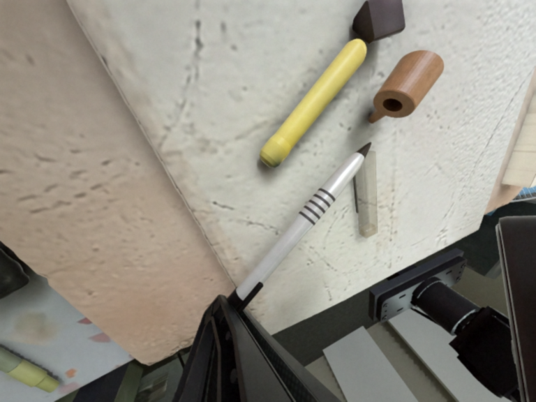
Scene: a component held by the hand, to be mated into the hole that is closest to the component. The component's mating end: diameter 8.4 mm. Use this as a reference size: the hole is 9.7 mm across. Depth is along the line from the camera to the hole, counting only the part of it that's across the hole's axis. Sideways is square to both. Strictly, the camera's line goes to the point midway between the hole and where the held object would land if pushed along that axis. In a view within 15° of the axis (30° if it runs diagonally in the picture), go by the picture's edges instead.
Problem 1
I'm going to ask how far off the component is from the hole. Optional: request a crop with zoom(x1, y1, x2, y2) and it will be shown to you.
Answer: zoom(280, 40, 410, 170)
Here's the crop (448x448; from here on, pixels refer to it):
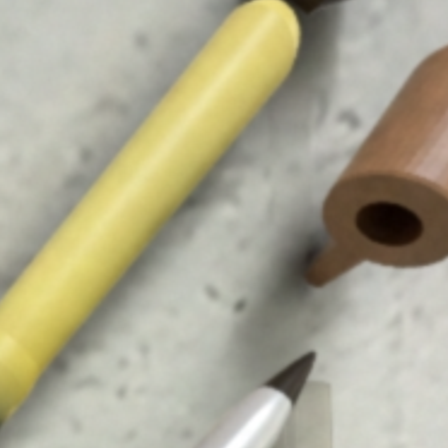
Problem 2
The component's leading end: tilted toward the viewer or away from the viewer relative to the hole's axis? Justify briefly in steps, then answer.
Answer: Leading end at (314, 352)
10 mm back along its center line: (272, 401)
If it were straight, that would be at (273, 408)
The difference has a component of 4.3 px toward the viewer
At about 2.25 px/mm, that's 4.3 / 2.25 = 1.9 mm
Its back end leans asin(1.9 / 10) = 11° that way, so its leading end points away from the viewer
Answer: away
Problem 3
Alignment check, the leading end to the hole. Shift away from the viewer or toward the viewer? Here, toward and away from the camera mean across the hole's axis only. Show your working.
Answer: Leading end at (314, 352), hole at (387, 224)
Gap along the axis ≈ 22.5 mm
Pushed straight in, it lands at (411, 218)
Its miss has a component of 14.9 px toward the viewer
Scale that way ≈ 4.82 px/mm
Offset = 14.9 / 4.82 = 3.1 mm
Answer: away
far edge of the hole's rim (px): (375, 242)
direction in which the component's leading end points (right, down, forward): [0.65, -0.76, 0.00]
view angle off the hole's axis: 58°
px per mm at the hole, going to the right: 6.9
